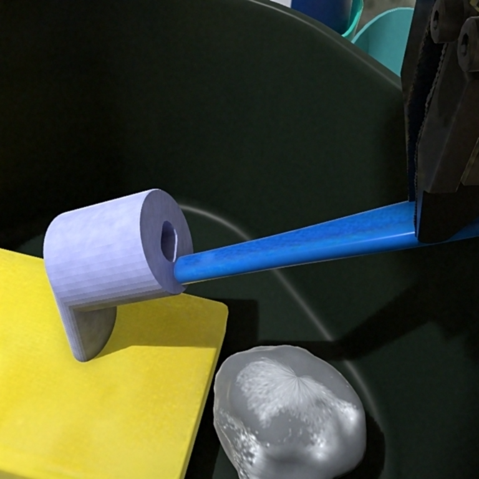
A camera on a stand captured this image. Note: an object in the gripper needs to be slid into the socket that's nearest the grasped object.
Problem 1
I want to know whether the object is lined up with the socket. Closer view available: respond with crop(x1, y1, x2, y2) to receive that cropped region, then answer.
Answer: crop(100, 160, 290, 350)
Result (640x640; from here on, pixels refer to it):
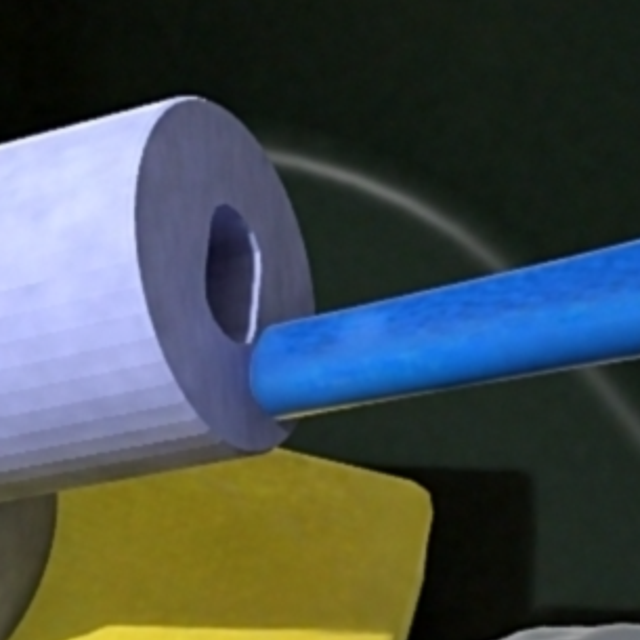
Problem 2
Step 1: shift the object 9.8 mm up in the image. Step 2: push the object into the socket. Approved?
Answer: Yes. It's already straight, so go ahead.
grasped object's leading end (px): [259, 376]
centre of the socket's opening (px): [233, 273]
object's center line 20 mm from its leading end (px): [455, 334]
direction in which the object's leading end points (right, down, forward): [-0.92, 0.21, 0.35]
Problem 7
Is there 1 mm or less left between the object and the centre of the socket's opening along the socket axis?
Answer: yes
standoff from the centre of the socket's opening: 0.6 mm
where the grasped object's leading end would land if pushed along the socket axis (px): [254, 377]
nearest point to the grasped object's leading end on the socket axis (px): [238, 272]
